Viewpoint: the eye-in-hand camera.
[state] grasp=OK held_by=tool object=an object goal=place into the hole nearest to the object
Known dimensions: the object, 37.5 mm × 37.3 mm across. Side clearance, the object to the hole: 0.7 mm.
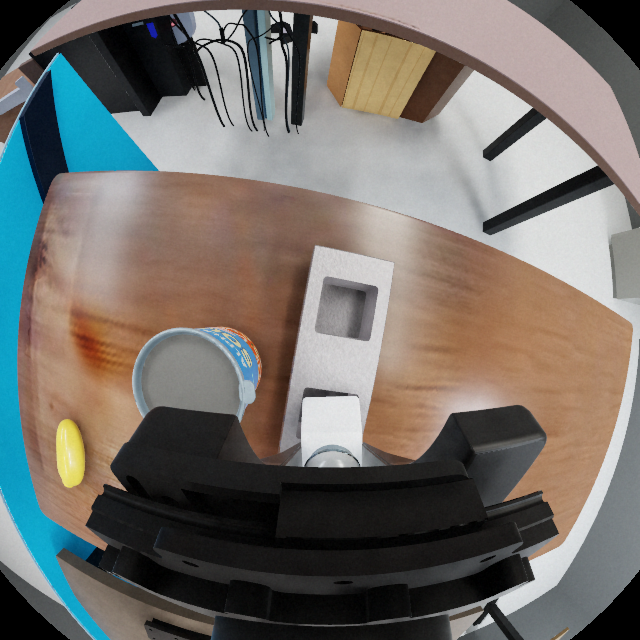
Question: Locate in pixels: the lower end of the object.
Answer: [331, 421]
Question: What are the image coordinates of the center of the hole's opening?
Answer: [327, 417]
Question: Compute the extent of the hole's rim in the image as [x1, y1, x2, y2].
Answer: [295, 386, 359, 444]
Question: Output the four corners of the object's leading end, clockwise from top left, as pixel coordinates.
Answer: [302, 396], [358, 395], [358, 444], [305, 445]
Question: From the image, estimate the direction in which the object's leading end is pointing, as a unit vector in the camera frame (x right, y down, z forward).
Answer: [0.03, -0.03, 1.00]
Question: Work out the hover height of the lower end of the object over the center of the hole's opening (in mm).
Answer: 4 mm
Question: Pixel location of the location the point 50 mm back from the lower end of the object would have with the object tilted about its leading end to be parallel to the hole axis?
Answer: [343, 454]
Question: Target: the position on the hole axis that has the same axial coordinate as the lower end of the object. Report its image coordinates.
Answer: [327, 418]
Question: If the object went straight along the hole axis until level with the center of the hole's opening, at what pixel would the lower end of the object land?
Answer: [330, 419]
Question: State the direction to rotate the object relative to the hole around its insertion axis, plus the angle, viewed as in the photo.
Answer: clockwise, 12°
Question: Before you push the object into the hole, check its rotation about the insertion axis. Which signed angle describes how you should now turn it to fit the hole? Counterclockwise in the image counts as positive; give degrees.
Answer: -12°
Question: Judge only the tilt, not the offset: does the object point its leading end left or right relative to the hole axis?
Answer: right
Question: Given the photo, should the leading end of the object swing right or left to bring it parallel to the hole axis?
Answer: left
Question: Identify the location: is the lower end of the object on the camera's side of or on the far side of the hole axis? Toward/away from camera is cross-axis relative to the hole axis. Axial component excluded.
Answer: far side
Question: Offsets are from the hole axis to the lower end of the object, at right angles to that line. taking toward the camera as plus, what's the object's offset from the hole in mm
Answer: -3 mm
